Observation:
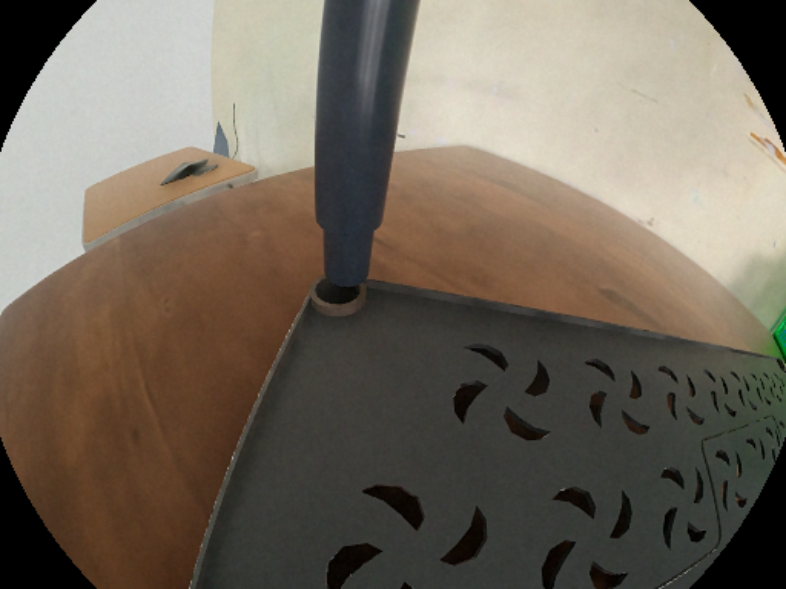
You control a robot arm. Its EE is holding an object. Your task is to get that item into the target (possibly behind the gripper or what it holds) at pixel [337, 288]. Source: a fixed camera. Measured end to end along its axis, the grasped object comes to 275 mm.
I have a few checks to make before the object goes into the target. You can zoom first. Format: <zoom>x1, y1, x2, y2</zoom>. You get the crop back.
<zoom>250, 130, 480, 360</zoom>
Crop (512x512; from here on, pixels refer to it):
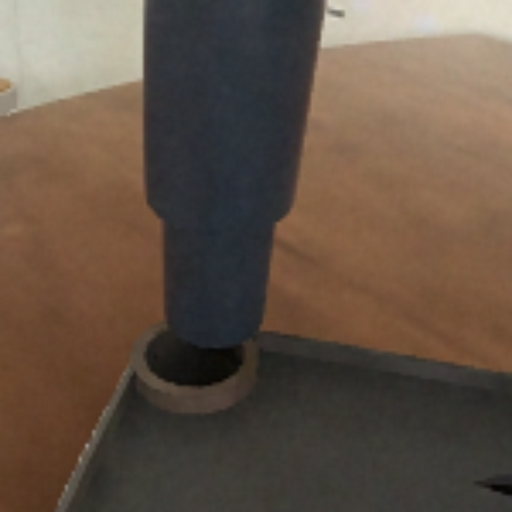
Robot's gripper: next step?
Tilt the object's rear end 8° further from the camera, pivoting on its leading end. Shift the object 2.5 mm to the left and 0.6 mm nearer to the camera. Then guide it straight in.
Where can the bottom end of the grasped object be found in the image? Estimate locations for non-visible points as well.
(214, 310)
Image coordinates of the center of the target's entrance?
(194, 352)
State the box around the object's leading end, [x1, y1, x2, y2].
[164, 277, 264, 347]
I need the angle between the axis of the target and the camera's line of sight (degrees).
50°
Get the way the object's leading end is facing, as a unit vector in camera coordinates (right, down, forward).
[-0.14, 0.65, 0.75]
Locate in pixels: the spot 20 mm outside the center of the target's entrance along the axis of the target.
(194, 214)
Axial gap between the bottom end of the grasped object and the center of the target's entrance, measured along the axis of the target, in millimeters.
6.4 mm
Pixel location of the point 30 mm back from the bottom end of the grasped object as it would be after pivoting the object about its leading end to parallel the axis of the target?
(223, 71)
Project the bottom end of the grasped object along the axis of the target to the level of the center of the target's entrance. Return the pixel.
(213, 349)
